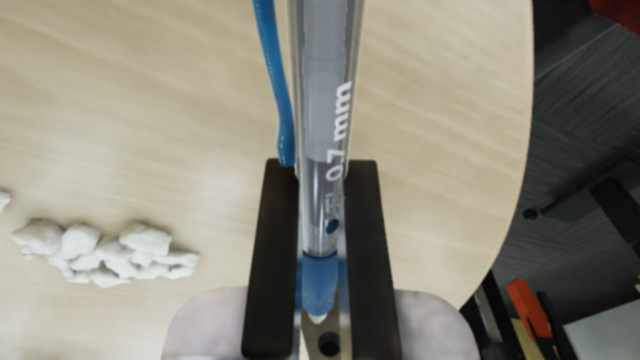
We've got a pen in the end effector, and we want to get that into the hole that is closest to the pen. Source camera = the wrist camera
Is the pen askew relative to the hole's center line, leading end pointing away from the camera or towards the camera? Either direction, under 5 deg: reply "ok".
ok

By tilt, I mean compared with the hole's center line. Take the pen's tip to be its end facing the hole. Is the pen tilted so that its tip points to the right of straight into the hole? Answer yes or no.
no

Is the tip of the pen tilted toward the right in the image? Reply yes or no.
no

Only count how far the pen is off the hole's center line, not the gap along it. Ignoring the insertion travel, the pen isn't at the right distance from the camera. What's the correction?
Bring it closer to the camera.

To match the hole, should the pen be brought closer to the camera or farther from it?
Closer

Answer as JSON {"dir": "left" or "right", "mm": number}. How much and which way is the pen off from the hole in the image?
{"dir": "left", "mm": 3.4}

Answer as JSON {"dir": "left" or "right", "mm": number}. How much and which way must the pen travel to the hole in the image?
{"dir": "right", "mm": 3.4}
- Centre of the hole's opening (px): [329, 343]
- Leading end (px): [317, 319]
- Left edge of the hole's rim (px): [317, 345]
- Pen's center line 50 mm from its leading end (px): [317, 254]
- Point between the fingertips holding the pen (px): [320, 185]
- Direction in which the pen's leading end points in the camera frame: [-0.01, 0.66, 0.75]
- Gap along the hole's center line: 12.4 mm
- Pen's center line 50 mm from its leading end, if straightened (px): [306, 254]
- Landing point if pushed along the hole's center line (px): [319, 329]
